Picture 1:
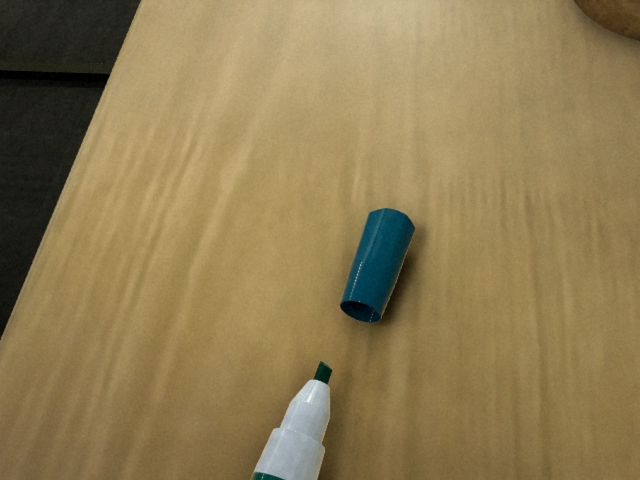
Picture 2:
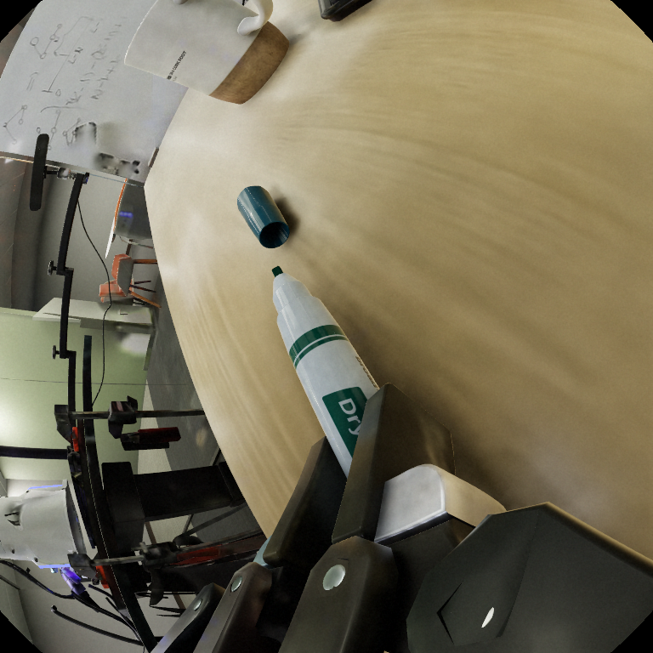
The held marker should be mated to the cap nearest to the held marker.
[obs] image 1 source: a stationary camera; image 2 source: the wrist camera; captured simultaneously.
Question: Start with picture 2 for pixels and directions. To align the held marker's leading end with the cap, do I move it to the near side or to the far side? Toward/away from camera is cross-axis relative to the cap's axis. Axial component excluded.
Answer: Far side
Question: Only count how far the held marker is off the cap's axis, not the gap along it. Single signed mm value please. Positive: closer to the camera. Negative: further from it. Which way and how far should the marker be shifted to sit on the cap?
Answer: -2.4
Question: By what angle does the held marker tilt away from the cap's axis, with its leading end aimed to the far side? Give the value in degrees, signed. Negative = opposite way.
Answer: 1
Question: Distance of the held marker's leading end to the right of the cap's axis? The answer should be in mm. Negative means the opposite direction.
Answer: -6.0
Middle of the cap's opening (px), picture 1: (360, 311)
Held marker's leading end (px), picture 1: (326, 362)
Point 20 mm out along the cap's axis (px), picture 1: (340, 368)
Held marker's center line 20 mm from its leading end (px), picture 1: (303, 425)
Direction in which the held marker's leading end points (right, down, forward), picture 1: [0.33, -0.80, 0.50]
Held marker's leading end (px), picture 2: (276, 268)
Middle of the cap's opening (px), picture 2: (274, 235)
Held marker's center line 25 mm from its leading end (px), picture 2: (301, 316)
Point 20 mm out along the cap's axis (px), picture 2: (291, 262)
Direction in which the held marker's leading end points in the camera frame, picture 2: [-0.43, -0.72, 0.54]
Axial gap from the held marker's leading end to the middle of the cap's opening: 21.3 mm
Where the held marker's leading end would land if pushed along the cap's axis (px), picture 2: (259, 238)
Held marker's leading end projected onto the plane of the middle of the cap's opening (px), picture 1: (348, 301)
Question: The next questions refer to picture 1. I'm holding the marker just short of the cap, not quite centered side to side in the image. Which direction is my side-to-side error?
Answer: Leftward.
